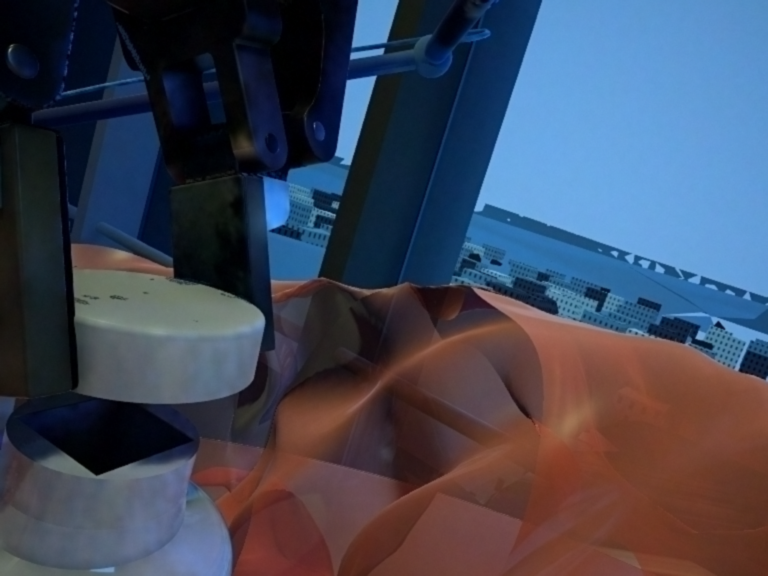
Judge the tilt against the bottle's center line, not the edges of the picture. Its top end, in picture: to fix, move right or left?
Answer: right
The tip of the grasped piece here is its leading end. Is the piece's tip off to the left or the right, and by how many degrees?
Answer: The right, 4.0°
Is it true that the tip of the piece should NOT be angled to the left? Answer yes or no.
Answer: no
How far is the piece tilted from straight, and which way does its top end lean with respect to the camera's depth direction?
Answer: 2.1 degrees, top end away from the camera
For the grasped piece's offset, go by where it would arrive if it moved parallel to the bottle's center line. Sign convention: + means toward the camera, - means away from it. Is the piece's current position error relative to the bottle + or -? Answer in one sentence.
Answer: The error is -.
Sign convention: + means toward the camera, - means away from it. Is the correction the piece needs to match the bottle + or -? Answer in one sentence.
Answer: The correction is +.
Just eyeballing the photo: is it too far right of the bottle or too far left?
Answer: It's too far right.
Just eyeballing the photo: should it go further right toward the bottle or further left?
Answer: It should go further left.
